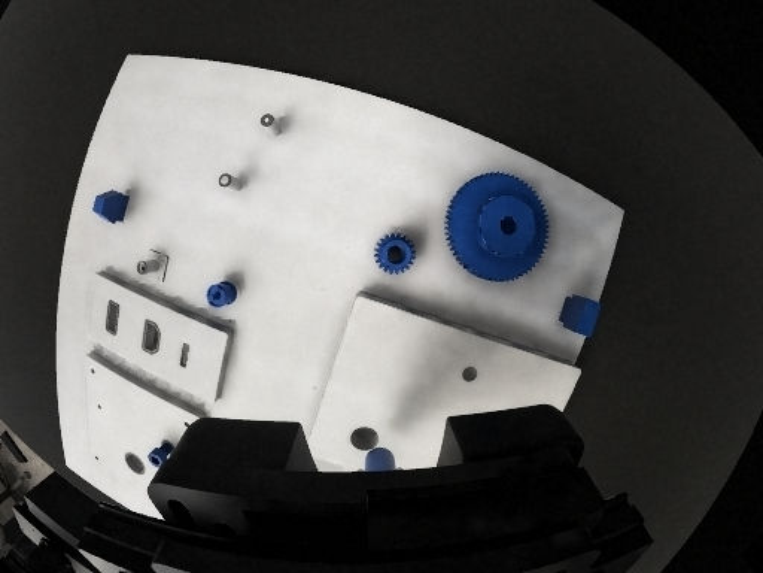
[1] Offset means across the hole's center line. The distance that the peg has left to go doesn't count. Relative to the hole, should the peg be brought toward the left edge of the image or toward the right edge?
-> It should be brought toward the left edge.
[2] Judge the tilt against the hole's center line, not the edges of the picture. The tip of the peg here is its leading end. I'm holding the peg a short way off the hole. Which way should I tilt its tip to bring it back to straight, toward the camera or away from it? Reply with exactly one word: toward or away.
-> toward
